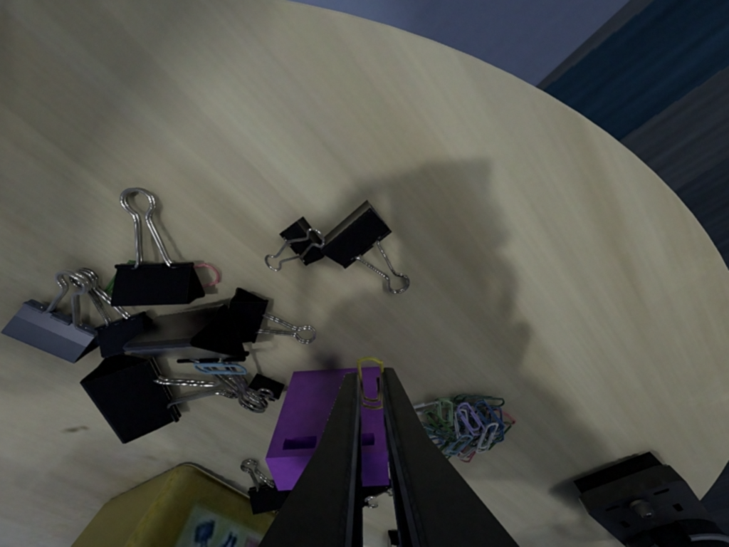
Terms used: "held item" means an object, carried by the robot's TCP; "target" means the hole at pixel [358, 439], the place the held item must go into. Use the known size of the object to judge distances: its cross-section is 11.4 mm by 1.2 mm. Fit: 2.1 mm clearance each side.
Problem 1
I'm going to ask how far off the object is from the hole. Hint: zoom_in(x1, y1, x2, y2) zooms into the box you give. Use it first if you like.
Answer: zoom_in(290, 310, 460, 480)
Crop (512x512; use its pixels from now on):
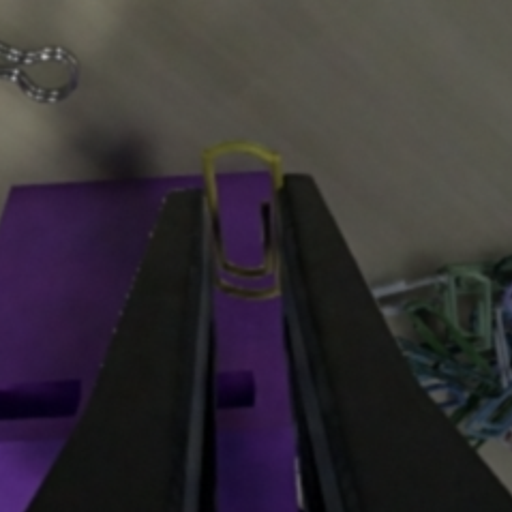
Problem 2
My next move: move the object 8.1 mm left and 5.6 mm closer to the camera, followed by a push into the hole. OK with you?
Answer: No. Tilt the object's rear end 13° farther from the camera, pivoting on its leading end. Twist it 9° counterclockwise, as seen from its rear end. Then make that move, and slide it straight in.
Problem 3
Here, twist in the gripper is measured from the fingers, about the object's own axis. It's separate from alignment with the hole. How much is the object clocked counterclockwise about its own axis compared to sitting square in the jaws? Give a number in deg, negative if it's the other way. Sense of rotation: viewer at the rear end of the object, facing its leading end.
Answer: -10
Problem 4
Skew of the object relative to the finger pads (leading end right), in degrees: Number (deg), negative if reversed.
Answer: 1
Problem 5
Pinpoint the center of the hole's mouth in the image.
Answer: [205, 390]
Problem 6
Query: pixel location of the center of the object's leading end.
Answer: [248, 295]
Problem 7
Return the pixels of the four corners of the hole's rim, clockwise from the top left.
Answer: [156, 375], [255, 370], [257, 406], [153, 412]
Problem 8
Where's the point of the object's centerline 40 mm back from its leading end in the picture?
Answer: [234, 148]
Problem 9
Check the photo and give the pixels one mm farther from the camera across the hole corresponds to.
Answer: 6.8
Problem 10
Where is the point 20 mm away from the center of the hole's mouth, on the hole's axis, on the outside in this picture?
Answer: [194, 304]
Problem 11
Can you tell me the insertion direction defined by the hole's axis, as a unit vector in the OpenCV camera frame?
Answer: [0.07, 0.90, 0.42]
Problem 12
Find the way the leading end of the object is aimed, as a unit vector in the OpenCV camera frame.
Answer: [0.06, 0.79, 0.62]
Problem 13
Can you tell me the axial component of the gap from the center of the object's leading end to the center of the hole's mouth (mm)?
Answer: 12.4 mm
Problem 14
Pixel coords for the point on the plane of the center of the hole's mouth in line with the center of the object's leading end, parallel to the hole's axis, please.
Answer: [252, 347]
